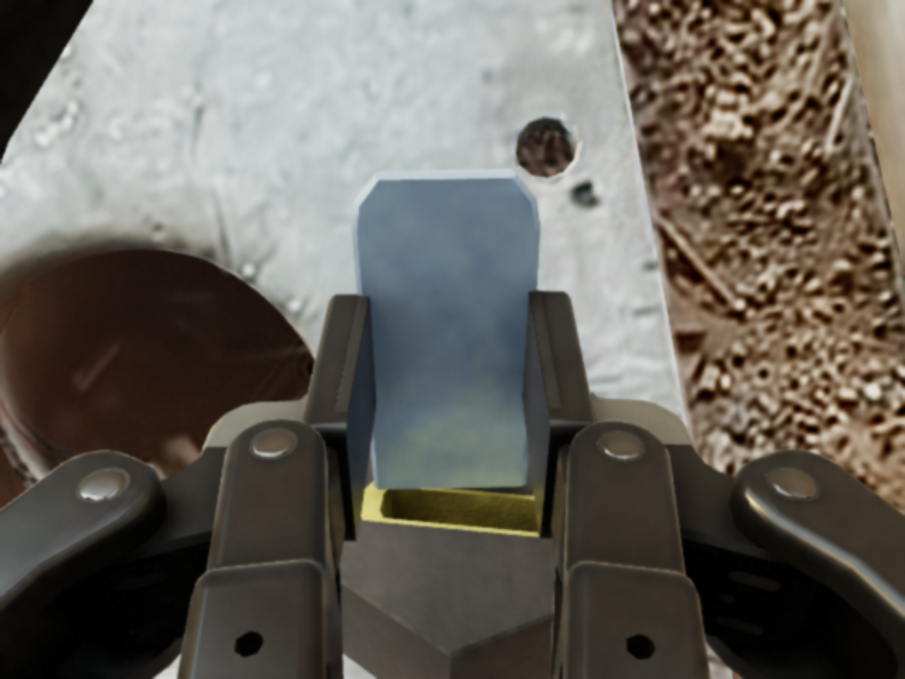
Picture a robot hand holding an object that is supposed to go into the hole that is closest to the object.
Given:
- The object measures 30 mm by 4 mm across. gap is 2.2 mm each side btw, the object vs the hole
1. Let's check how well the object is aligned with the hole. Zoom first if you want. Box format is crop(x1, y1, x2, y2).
crop(260, 50, 780, 570)
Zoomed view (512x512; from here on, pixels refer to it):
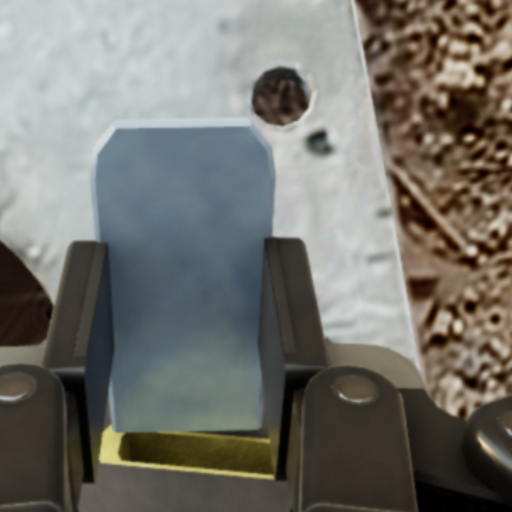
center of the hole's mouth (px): [204, 452]
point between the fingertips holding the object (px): [186, 281]
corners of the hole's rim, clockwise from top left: [123, 429], [291, 444], [291, 476], [115, 460]
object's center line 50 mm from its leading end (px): [183, 199]
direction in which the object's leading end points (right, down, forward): [0.01, 0.85, 0.53]
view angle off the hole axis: 42.8°
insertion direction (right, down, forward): [-0.02, 0.82, 0.57]
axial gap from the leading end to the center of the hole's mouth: 3 mm
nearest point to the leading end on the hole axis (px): [205, 440]
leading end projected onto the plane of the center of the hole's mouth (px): [186, 436]

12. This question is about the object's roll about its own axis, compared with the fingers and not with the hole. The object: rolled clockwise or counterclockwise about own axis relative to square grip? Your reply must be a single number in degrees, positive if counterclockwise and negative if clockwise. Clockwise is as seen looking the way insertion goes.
1.3

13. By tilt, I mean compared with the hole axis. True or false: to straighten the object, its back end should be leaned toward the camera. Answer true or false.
true

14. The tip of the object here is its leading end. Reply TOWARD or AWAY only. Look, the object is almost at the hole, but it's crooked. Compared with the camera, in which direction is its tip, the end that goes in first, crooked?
TOWARD

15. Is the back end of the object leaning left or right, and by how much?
Left, 1.6°

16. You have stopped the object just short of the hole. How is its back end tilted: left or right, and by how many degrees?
Left, 1.6°

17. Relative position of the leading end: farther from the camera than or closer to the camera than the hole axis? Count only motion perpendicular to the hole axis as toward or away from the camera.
farther

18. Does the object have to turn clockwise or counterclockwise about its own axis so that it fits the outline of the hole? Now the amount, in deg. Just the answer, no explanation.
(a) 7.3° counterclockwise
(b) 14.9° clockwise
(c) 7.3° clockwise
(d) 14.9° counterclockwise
c

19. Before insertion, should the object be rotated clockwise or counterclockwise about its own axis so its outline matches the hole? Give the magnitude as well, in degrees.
clockwise, 7.3°
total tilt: 2.9°
